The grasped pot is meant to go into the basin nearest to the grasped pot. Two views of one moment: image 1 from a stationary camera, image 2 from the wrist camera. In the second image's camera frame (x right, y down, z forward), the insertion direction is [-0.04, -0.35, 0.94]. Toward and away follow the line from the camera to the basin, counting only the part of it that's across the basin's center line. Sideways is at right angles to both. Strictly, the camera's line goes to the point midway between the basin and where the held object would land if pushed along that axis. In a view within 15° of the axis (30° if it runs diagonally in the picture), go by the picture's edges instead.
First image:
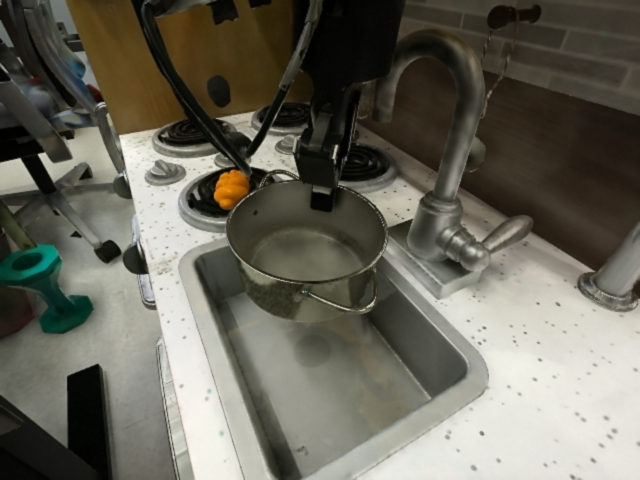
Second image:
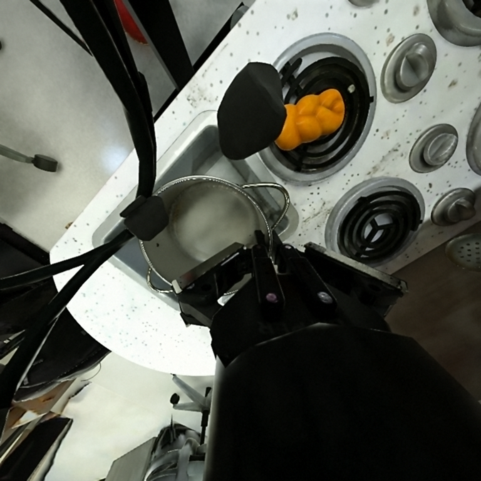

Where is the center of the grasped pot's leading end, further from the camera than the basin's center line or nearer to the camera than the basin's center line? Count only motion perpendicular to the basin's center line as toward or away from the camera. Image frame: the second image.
Nearer
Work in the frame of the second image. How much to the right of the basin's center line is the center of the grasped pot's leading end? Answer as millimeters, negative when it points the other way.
16.9
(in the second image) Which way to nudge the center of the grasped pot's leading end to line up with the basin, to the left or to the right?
Left
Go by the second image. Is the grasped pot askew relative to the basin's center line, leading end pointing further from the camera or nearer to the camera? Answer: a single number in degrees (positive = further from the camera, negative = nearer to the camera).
-4.4
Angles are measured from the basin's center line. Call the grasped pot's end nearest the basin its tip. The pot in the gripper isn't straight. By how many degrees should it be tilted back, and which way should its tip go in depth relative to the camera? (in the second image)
4.4°, tip away from the camera
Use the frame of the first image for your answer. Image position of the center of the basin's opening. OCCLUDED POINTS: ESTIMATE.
[311, 304]
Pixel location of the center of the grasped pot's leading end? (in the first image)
[305, 273]
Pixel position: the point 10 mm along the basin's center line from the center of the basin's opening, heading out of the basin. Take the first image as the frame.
[311, 297]
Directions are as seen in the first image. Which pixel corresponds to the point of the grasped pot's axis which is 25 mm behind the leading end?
[306, 254]
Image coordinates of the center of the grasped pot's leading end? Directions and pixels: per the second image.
[215, 226]
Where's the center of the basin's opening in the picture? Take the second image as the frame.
[195, 234]
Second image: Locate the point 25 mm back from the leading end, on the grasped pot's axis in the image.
[212, 233]
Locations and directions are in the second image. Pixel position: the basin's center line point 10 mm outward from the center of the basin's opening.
[194, 236]
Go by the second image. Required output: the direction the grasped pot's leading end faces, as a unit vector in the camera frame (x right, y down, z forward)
[-0.01, -0.42, 0.91]
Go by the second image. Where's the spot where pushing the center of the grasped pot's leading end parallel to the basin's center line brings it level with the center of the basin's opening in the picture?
[215, 225]
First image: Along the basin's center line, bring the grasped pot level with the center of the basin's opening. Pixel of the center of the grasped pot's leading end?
[305, 278]
